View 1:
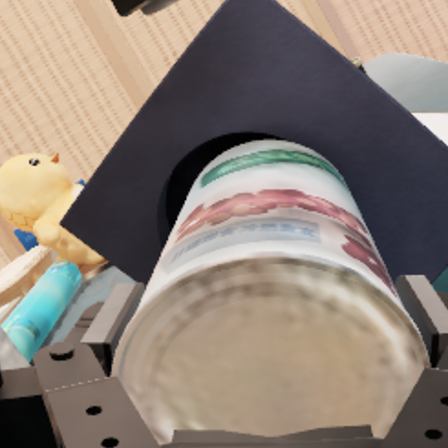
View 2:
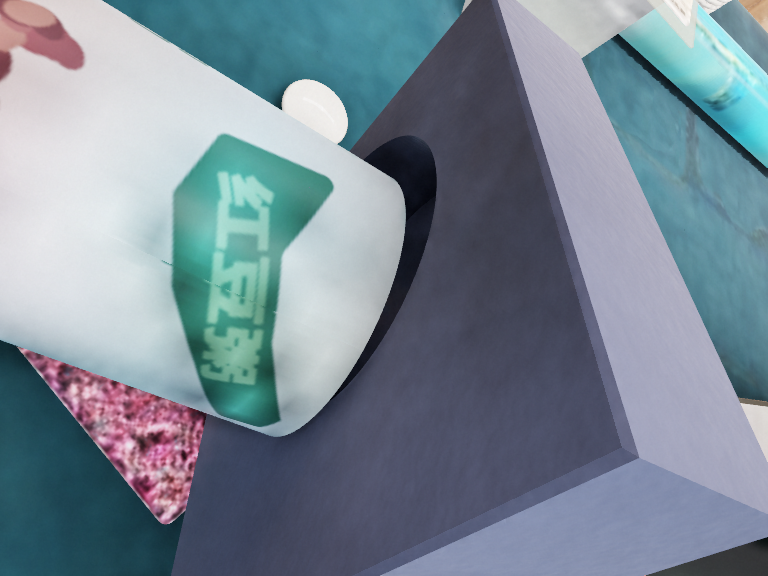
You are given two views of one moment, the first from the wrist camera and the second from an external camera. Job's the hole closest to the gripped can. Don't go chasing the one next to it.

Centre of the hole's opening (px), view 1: [248, 223]
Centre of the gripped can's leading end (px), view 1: [269, 224]
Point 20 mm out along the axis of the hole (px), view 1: [247, 240]
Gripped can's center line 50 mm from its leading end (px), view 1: [271, 277]
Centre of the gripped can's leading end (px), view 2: [320, 299]
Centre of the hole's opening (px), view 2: [340, 270]
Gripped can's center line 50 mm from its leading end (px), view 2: [105, 198]
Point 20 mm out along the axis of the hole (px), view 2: [263, 232]
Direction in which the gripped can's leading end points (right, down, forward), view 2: [0.81, 0.41, 0.42]
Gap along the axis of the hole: 0.9 mm
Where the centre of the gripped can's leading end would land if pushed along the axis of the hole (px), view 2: [324, 301]
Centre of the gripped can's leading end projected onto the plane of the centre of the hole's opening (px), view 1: [269, 223]
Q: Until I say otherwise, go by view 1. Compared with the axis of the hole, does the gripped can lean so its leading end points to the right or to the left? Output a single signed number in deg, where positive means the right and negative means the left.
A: 1
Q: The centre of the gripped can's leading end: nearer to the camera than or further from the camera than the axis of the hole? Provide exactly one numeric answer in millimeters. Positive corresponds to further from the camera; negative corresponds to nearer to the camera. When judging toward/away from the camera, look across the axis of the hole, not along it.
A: 0.2
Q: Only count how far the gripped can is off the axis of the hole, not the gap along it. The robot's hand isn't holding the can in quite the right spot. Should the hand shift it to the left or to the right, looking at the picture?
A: It should shift it to the left.
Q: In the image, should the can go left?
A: Yes
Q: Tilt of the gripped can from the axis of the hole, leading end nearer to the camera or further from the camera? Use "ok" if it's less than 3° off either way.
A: ok
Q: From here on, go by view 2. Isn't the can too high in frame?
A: No
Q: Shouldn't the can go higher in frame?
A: Yes
